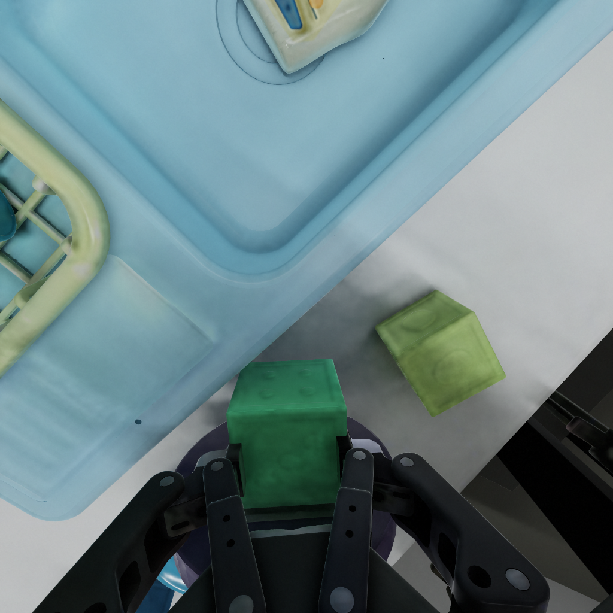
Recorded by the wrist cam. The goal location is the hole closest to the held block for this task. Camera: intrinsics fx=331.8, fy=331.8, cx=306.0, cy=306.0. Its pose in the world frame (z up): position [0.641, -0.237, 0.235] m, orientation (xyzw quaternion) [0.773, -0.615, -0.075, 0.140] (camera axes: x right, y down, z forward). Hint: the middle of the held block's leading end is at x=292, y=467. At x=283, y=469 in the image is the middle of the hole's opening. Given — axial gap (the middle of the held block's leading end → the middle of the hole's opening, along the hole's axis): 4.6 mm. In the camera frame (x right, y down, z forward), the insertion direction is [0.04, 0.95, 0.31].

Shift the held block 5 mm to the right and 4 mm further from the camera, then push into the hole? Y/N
No. That move goes the wrong way. Tilt the held block's rear end 3° nearer to the camera, pivoting on its leading end. Move the held block 5 mm to the left and 4 mm further from the camera. Then push it straight in.
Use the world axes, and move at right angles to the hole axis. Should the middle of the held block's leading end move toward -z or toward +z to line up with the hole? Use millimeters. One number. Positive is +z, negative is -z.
-4
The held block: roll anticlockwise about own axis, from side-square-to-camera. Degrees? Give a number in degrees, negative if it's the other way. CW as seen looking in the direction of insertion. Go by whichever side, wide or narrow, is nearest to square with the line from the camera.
-2
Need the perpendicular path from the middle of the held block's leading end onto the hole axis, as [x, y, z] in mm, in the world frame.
[-1.5, 5.4, -3.9]
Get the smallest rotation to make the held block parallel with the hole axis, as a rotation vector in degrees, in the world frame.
[1, -3, 1]
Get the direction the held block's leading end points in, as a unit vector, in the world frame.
[-0.97, -0.26, 0.05]
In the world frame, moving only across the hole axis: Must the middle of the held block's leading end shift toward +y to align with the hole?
yes
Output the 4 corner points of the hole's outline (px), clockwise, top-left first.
x=241, y=439, x=327, y=433, x=338, y=508, x=225, y=516
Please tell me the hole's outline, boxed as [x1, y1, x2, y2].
[225, 433, 338, 516]
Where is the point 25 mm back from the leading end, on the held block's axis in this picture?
x=291, y=429
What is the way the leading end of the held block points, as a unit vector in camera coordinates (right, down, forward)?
[0.03, 0.96, 0.26]
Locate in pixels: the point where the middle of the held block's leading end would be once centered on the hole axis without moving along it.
x=283, y=462
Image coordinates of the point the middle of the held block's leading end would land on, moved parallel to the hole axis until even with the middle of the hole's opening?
x=293, y=473
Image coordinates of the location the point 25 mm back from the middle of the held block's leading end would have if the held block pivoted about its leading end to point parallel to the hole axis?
x=290, y=430
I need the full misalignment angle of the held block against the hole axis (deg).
3
